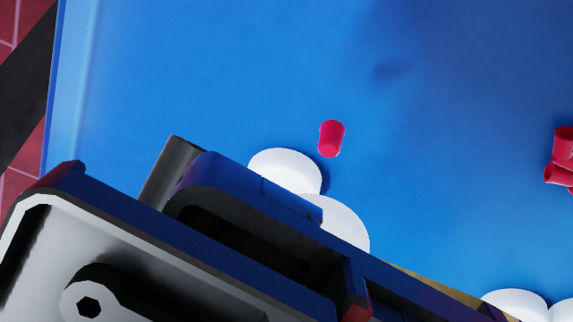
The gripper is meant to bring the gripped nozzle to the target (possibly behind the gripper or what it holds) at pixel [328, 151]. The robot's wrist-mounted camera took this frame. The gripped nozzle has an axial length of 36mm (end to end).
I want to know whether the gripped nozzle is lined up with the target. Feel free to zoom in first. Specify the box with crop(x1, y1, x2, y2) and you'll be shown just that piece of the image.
crop(150, 60, 410, 320)
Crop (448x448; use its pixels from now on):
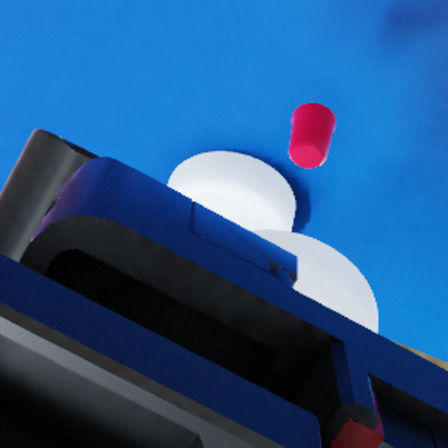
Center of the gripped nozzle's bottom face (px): [274, 314]
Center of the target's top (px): [306, 156]
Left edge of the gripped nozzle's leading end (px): [174, 294]
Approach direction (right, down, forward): [0.18, -0.69, 0.70]
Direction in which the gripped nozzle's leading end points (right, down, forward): [0.15, -0.51, 0.85]
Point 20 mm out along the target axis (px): [291, 236]
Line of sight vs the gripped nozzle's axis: 39°
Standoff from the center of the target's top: 3.87 cm

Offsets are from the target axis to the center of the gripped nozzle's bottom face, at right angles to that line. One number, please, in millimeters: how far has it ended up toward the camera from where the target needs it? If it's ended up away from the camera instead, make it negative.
+2.2 mm

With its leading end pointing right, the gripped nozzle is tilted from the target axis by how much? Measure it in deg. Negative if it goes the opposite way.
0

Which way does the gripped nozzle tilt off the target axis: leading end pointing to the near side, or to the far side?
Far side
